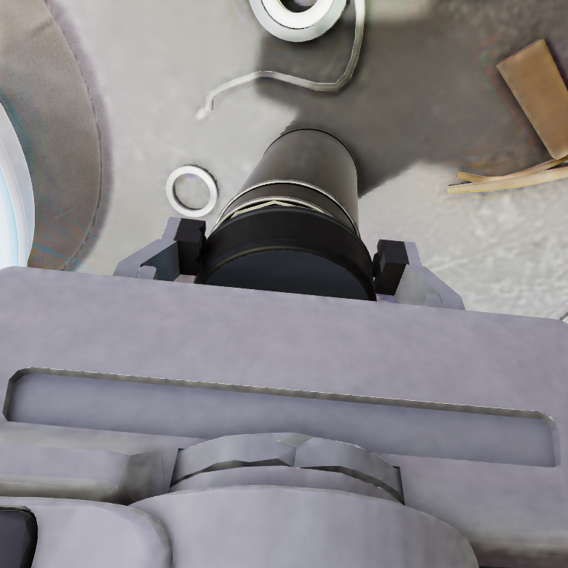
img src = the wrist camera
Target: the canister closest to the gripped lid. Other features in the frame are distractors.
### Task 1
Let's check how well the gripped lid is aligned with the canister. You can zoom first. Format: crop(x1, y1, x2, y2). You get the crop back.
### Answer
crop(170, 50, 510, 390)
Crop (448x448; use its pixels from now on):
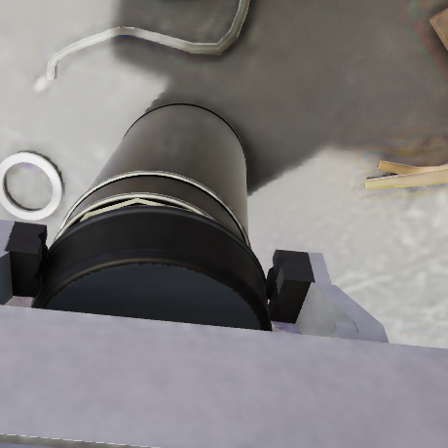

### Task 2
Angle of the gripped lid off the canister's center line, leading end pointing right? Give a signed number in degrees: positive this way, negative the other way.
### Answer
-9

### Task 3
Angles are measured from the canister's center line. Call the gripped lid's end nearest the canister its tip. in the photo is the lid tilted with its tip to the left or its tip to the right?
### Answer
left

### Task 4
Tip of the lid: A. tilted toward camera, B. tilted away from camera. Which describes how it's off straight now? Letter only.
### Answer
A

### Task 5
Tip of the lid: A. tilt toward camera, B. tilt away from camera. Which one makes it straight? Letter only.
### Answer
B

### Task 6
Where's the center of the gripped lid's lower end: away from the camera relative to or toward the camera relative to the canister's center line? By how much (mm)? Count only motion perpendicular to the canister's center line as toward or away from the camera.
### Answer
toward, 4.8 mm

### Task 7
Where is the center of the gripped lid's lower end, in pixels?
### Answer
(150, 302)

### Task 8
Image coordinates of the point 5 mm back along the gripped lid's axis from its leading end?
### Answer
(150, 312)

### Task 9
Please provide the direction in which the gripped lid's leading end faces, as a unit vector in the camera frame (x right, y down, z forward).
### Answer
[0.02, -0.69, 0.73]

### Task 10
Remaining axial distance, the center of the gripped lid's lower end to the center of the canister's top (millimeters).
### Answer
12.8 mm

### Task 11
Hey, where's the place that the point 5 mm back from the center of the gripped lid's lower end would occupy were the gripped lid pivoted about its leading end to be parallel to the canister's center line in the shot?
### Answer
(148, 309)

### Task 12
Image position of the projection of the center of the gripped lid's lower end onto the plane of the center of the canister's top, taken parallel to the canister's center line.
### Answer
(154, 286)
